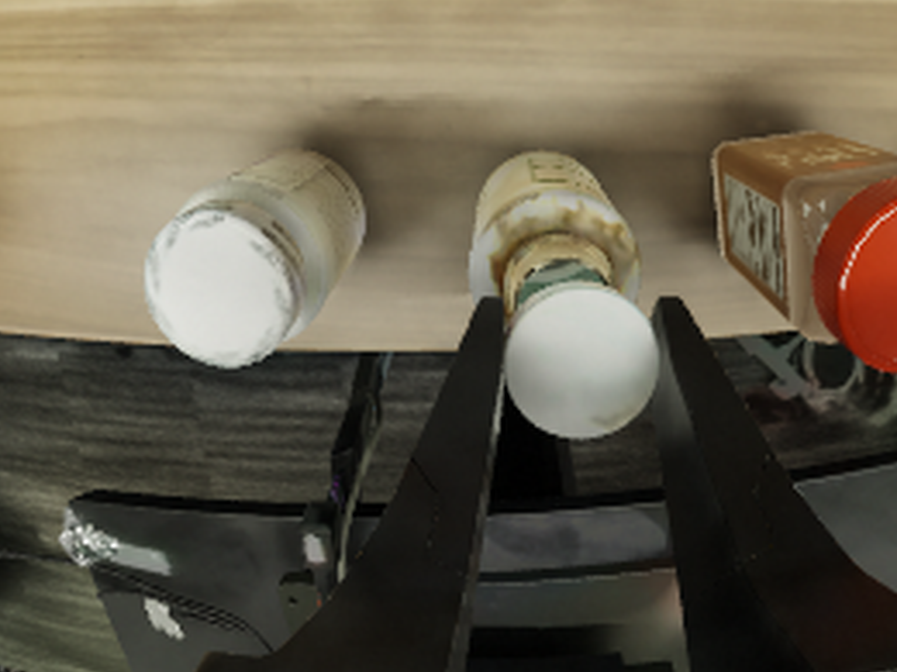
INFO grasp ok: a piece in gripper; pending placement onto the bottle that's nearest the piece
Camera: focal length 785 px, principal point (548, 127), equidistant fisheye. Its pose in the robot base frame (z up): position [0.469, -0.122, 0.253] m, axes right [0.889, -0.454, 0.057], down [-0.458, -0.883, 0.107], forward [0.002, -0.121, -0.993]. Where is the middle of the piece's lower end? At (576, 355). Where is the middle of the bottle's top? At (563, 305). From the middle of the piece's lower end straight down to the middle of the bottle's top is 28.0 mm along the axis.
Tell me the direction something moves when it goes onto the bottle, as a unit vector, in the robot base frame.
[0.00, 0.00, -1.00]
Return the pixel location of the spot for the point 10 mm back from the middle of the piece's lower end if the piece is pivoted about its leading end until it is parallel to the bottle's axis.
(582, 378)
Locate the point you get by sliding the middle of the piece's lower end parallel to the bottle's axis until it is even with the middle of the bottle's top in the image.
(564, 305)
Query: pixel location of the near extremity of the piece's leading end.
(558, 282)
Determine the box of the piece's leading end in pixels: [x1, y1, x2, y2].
[500, 280, 651, 428]
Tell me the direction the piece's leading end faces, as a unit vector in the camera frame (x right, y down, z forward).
[-0.06, 0.15, 0.99]
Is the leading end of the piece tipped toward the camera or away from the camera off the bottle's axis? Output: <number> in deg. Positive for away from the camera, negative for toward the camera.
14
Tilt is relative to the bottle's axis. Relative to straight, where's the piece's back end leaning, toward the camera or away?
It's leaning toward the camera.
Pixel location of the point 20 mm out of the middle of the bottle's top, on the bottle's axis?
(570, 339)
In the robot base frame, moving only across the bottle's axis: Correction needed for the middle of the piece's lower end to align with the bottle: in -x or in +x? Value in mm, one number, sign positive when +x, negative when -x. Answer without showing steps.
-0.3
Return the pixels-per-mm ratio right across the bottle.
4.7
